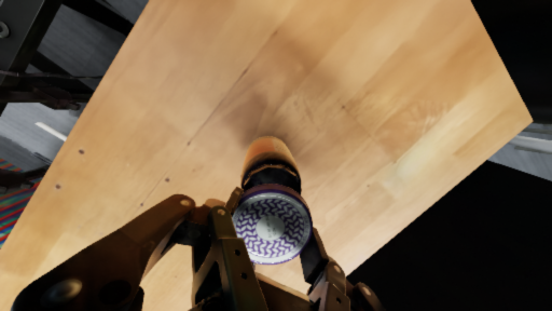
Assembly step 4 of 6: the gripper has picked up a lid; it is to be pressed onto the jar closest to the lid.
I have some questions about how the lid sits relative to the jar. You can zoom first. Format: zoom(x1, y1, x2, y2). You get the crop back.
zoom(220, 150, 350, 280)
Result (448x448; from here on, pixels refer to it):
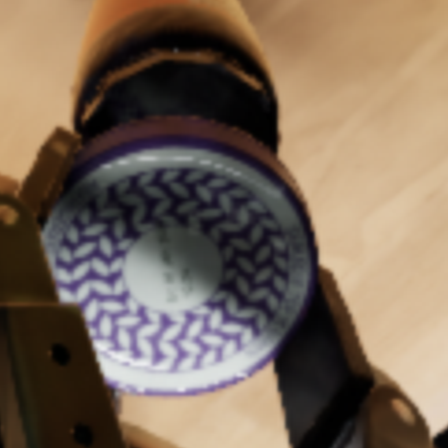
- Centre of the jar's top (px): (181, 153)
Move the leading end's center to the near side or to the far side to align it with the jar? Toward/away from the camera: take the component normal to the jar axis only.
Near side
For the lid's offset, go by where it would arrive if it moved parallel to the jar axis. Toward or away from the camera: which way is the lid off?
Away from the camera
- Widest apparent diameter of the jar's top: 201 px
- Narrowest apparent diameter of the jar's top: 176 px
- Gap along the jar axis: 36.3 mm
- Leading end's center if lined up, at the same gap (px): (190, 233)
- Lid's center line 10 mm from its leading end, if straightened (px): (175, 277)
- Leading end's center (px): (173, 247)
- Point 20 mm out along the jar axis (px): (186, 193)
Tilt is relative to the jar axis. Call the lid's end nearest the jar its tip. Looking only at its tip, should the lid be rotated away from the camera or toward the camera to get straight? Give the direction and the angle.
Toward the camera, 5°
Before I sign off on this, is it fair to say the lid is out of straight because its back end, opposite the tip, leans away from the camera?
No
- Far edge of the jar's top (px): (189, 238)
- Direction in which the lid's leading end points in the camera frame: [-0.03, -0.22, 0.98]
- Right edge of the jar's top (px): (280, 142)
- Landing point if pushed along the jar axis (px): (167, 165)
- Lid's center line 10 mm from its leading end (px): (173, 274)
